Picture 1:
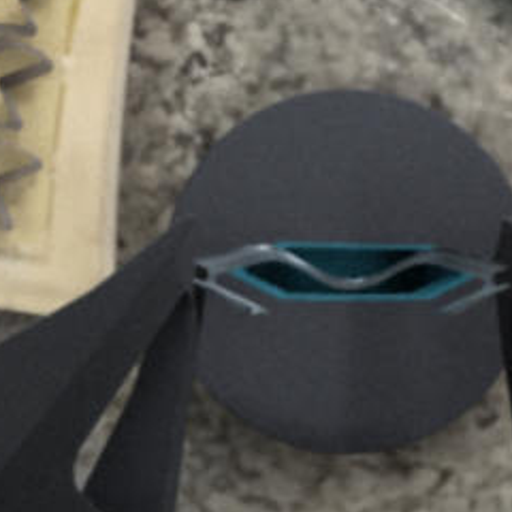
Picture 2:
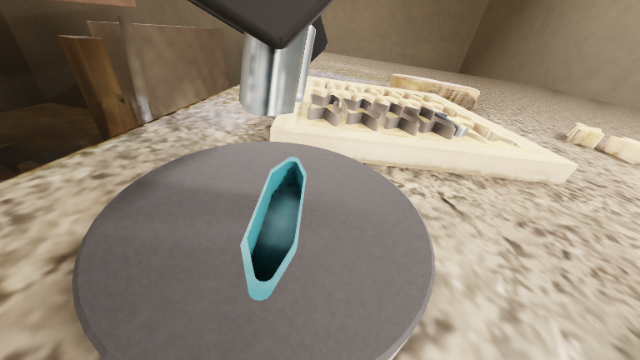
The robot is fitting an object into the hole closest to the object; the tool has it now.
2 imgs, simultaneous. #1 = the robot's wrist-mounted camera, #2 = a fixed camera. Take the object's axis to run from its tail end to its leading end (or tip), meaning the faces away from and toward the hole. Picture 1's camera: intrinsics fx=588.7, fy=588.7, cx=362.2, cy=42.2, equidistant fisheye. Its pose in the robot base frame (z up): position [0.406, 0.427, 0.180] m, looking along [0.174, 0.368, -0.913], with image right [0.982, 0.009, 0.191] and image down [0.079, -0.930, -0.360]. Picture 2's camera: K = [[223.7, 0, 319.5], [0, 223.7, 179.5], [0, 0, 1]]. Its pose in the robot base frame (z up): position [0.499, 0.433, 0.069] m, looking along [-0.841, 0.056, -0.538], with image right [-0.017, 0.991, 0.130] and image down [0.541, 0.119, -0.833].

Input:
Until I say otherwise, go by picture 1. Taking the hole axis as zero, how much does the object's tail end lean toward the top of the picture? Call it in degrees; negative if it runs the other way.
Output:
5
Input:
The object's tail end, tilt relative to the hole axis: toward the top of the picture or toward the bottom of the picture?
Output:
Up
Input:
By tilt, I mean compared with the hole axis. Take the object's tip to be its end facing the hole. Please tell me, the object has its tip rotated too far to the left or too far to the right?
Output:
Too far to the right.
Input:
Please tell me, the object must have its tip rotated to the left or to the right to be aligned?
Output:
To the left.
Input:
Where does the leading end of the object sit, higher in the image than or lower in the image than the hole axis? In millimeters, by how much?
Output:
Lower, 3.0 mm
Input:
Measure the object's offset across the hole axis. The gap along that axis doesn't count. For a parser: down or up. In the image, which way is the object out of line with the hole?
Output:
down
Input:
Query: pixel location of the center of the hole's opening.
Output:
(358, 272)
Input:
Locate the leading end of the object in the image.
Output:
(349, 288)
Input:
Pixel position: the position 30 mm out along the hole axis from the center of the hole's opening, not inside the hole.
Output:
(382, 274)
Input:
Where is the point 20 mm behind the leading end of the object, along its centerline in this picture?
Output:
(350, 282)
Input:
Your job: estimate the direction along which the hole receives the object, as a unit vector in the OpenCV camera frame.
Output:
[-0.19, 0.36, 0.91]
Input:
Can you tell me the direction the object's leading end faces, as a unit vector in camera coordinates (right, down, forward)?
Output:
[-0.03, 0.45, 0.89]
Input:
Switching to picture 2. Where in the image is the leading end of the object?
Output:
(278, 101)
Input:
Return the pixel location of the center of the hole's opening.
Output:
(280, 201)
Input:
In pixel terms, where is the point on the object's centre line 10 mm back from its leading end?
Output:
(284, 65)
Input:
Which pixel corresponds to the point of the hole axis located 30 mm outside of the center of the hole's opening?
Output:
(284, 120)
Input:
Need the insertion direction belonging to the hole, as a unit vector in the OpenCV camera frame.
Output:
[-0.13, 0.83, 0.54]
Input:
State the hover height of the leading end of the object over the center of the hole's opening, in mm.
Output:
32.9 mm
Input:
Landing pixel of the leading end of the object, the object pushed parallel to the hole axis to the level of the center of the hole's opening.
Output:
(276, 188)
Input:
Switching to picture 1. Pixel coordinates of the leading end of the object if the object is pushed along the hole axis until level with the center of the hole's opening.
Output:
(329, 283)
